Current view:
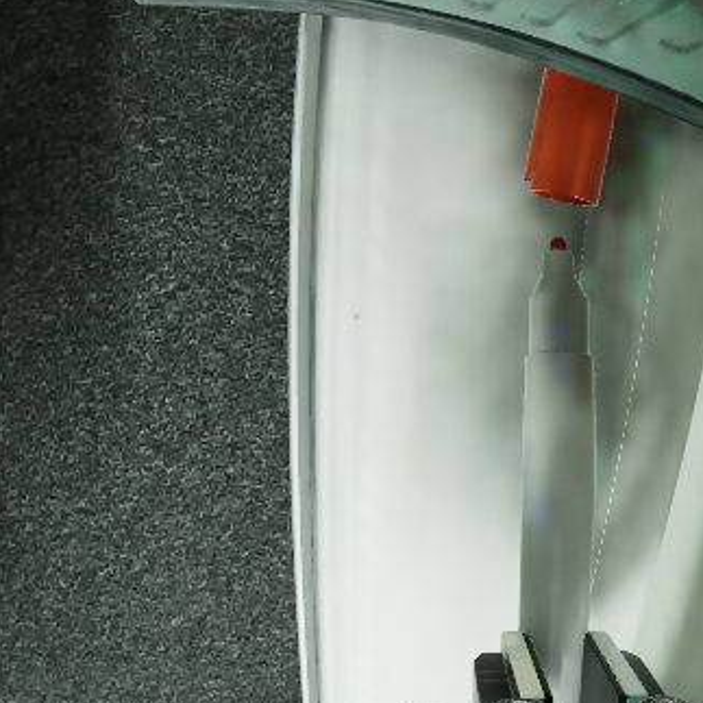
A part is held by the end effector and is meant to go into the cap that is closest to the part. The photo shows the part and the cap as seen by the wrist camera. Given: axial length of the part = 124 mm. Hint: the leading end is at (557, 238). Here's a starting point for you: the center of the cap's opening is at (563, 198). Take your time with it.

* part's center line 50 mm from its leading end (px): (559, 440)
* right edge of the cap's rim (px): (593, 205)
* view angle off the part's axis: 69.8°
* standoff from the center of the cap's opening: 10.3 mm
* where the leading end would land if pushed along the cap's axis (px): (566, 198)
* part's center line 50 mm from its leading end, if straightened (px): (516, 430)
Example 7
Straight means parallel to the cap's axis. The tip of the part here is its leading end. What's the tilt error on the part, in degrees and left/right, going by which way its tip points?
11.6° left
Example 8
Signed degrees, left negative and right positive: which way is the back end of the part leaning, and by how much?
+11.6°
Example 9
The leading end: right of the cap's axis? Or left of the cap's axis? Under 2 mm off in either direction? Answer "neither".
neither
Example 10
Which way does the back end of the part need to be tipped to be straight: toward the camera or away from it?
The back end needs to be tipped away from the camera.
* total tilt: 20.1°
